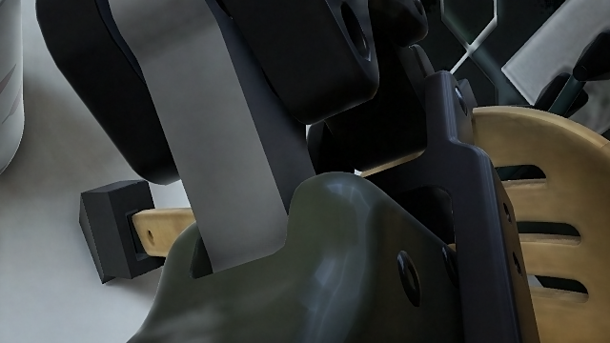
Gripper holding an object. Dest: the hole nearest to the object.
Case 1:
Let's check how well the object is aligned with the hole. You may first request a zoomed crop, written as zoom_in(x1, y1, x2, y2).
zoom_in(110, 170, 230, 290)
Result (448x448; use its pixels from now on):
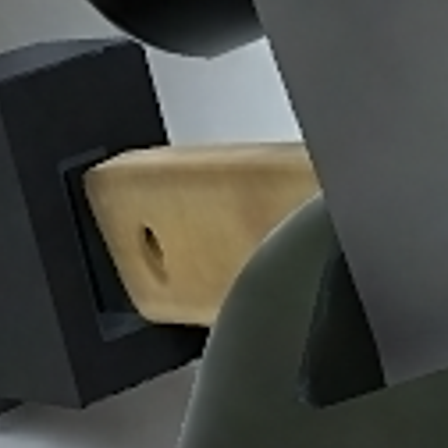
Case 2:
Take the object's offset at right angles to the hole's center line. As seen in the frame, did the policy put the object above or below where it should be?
Above
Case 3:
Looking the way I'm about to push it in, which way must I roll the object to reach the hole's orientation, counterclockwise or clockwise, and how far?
Clockwise, 7°.
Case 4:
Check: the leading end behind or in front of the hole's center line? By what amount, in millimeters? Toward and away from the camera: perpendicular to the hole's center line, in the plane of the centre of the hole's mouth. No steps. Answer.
behind, 0.3 mm
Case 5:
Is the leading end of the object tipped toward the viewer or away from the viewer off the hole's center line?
away
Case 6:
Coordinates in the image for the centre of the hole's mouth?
(103, 244)
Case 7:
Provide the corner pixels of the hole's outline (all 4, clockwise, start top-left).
(59, 171), (104, 156), (147, 315), (103, 332)
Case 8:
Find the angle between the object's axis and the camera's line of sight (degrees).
18°
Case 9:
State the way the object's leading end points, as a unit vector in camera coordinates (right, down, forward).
[-0.52, 0.08, 0.85]
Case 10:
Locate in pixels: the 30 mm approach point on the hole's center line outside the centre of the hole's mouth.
(206, 250)
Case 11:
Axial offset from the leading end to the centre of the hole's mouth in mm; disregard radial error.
6.0 mm
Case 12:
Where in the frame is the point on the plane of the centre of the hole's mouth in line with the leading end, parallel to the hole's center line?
(106, 237)
